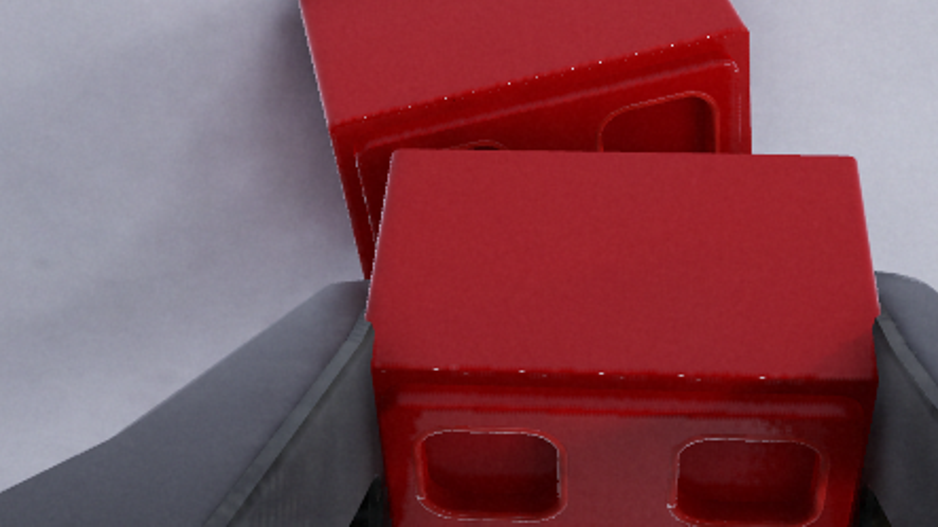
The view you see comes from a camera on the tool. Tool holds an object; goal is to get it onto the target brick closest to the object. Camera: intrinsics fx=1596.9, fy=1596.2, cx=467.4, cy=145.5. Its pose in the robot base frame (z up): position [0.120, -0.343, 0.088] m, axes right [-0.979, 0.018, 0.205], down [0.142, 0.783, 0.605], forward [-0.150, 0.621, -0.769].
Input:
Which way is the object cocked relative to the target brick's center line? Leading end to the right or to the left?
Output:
Right

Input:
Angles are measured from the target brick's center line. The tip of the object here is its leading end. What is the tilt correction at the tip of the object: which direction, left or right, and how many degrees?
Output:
Left, 17°

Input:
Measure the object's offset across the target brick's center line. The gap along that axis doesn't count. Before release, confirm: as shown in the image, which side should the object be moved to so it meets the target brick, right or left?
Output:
Left

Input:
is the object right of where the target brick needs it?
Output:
yes

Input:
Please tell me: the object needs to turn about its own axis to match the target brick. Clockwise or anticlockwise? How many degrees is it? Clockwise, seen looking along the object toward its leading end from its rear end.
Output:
4° anticlockwise

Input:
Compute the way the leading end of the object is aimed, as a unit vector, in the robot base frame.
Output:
[-0.28, -0.07, -0.96]

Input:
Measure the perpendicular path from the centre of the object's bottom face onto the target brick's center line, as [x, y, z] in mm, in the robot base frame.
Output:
[2.2, -0.1, 0.0]

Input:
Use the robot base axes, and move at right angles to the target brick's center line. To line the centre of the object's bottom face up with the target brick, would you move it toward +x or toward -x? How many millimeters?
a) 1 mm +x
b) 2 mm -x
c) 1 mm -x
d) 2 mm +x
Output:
d
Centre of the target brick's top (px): [567, 249]
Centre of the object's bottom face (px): [618, 306]
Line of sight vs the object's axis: 48°
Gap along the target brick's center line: 7 mm
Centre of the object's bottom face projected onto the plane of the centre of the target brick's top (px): [594, 246]
